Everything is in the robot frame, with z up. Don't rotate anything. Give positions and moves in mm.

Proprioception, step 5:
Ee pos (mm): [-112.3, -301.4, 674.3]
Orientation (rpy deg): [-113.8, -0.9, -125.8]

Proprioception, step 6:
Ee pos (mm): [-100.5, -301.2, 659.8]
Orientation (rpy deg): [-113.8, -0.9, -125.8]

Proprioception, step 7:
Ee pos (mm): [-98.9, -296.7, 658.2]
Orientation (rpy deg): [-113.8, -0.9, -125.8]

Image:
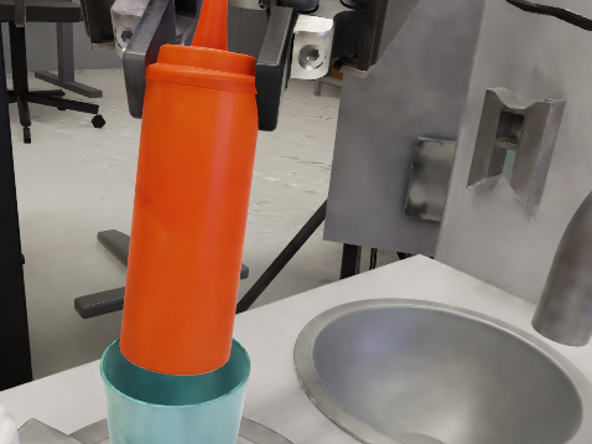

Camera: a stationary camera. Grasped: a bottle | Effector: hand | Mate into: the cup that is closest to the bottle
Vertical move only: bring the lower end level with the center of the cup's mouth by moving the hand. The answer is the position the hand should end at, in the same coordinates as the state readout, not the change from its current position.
[-98.9, -296.7, 652.8]

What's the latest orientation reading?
[-113.8, -0.9, -125.8]

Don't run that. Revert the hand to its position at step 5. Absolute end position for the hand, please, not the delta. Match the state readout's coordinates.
[-112.3, -301.4, 674.3]

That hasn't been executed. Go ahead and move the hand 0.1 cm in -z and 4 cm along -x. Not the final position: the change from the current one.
[-40.0, 0.0, -1.0]
